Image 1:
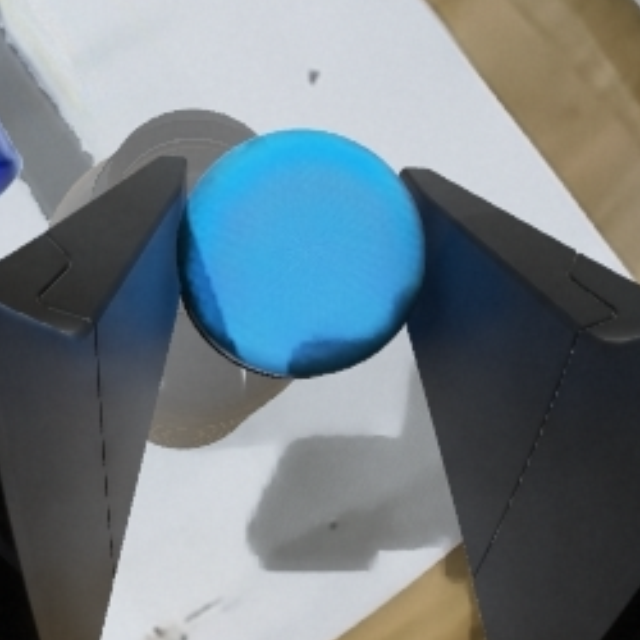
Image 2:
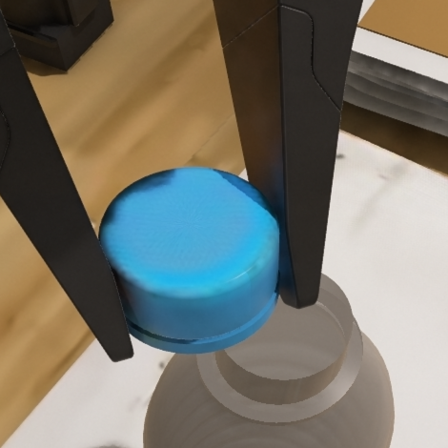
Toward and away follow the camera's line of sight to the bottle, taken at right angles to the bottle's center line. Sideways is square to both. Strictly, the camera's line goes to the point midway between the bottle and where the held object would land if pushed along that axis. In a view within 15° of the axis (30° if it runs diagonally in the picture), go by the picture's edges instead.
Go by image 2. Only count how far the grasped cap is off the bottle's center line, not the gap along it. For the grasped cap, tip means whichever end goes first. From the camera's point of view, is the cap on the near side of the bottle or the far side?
The far side.
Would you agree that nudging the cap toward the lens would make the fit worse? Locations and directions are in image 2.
No
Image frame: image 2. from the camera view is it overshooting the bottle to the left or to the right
to the left
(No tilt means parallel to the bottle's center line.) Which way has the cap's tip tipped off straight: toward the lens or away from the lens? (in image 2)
Toward the lens, by 6°.
